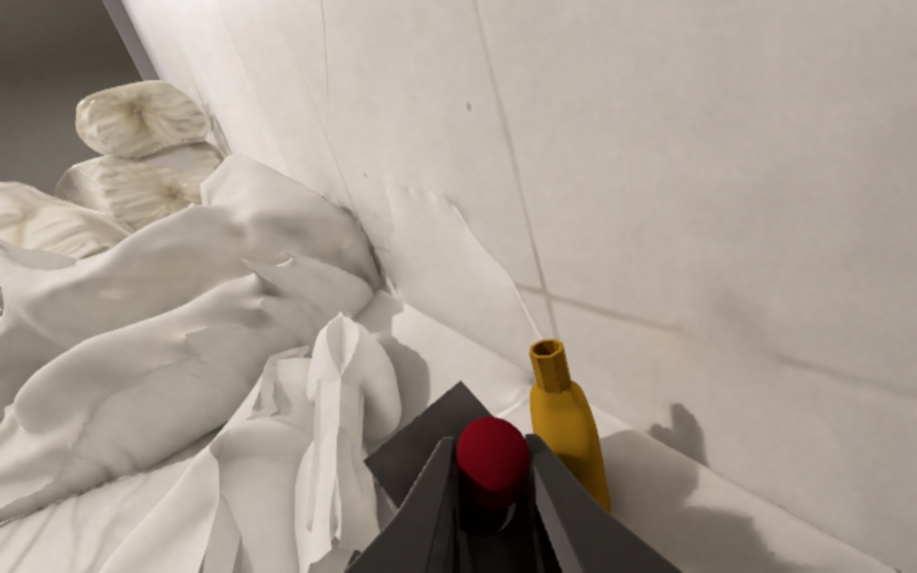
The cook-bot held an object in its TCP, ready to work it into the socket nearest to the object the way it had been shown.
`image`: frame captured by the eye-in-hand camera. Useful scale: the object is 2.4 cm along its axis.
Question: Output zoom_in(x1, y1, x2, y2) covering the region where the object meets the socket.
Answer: zoom_in(420, 353, 640, 573)
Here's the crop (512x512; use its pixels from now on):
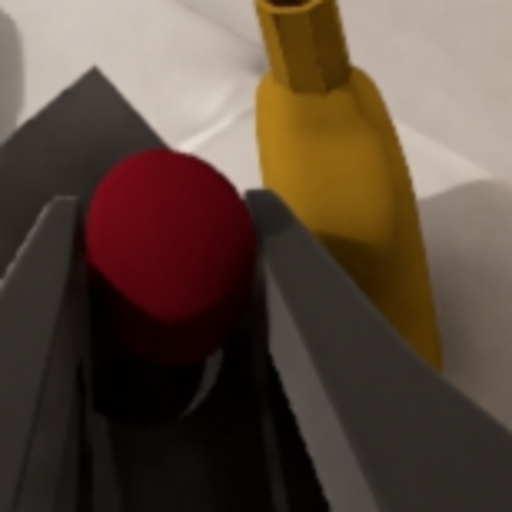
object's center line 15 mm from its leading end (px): [180, 250]
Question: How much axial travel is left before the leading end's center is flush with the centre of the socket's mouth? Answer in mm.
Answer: Hard to tell when looking along the axis: probably 0 to 13 mm. A look from the side would help.
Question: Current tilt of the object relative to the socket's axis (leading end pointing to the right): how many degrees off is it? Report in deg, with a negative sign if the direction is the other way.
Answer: +1
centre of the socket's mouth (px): [133, 326]
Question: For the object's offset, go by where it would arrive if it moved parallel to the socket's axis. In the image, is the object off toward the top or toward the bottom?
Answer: Top
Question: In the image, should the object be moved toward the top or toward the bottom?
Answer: Bottom
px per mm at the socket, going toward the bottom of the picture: 10.1
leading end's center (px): [166, 274]
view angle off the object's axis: 10°
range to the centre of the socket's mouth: 12.0 cm
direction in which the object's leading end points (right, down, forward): [-0.03, 0.52, 0.85]
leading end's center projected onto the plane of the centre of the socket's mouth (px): [163, 280]
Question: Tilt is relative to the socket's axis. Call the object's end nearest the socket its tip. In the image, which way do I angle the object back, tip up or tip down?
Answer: Tip down
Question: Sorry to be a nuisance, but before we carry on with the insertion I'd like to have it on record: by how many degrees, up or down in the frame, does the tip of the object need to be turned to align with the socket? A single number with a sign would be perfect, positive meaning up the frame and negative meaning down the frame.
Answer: -2°
